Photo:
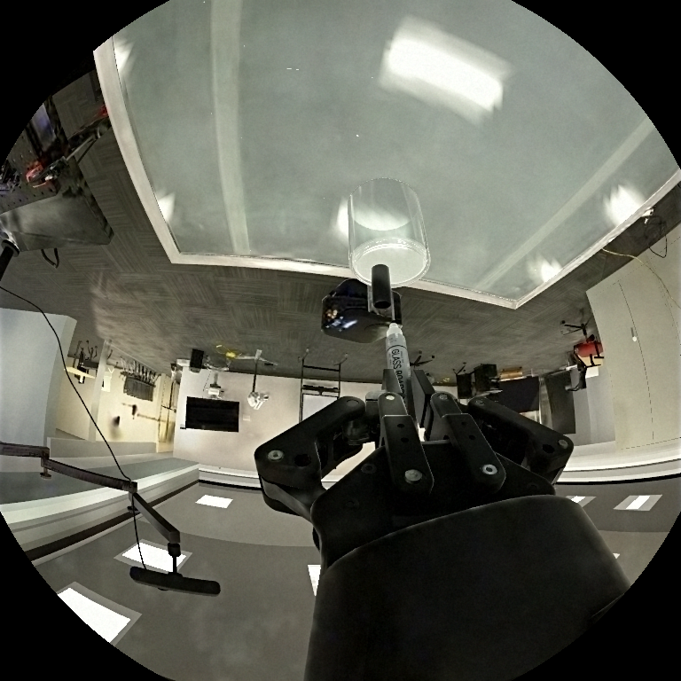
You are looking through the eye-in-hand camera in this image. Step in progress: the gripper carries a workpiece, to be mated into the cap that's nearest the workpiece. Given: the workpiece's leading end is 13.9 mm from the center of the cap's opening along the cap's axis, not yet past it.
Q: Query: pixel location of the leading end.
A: (392, 320)
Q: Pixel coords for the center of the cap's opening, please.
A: (382, 304)
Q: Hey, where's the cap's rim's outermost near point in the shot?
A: (381, 301)
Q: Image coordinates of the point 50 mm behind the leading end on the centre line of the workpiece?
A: (398, 365)
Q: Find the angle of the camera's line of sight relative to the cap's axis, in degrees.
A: 62°
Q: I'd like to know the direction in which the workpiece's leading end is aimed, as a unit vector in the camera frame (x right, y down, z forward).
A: [0.06, -0.69, 0.72]
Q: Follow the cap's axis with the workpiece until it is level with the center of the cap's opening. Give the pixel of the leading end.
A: (391, 306)
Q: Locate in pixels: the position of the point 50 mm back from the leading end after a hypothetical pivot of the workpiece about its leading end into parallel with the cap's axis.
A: (395, 378)
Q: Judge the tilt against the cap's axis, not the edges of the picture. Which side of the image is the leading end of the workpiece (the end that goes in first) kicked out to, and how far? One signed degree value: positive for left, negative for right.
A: 3°
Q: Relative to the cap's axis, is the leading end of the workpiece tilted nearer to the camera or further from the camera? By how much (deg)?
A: Further, 25°
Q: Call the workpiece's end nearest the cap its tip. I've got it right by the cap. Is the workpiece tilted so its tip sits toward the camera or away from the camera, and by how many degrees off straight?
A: Tip away from the camera, 25°
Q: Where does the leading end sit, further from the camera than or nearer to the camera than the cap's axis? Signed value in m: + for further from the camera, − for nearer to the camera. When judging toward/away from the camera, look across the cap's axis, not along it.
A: 0.0036
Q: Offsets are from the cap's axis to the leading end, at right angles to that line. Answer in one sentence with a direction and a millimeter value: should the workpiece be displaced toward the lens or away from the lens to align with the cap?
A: It should be displaced 3.6 mm toward the lens.
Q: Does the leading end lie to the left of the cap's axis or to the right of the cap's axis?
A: Right
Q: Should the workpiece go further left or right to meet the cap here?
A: left
